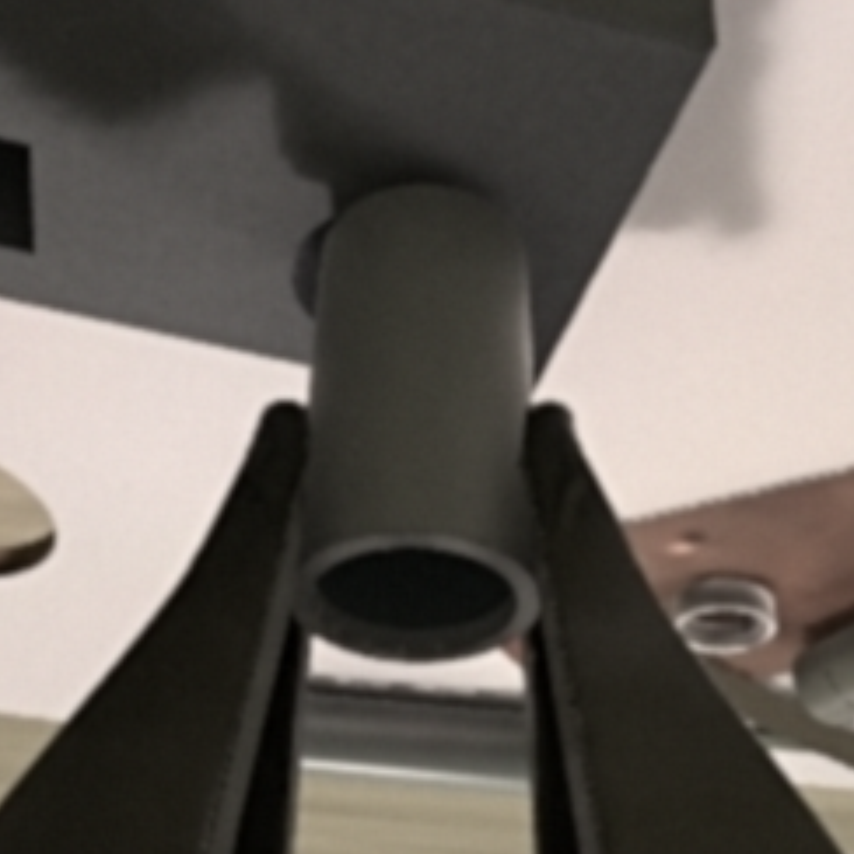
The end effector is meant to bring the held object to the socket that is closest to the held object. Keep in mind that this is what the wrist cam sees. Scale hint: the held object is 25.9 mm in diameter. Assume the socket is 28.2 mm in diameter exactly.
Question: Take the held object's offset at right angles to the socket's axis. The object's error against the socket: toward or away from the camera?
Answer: Toward

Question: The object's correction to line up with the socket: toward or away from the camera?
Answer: Away

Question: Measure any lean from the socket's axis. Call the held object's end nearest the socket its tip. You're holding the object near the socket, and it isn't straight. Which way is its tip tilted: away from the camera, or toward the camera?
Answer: away

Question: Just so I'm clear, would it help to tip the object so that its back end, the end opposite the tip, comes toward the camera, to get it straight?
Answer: No

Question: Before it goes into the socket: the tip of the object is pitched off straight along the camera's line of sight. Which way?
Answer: Away from the lens

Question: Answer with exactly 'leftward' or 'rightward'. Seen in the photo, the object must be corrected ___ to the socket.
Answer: leftward

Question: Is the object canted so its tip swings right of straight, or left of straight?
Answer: Left
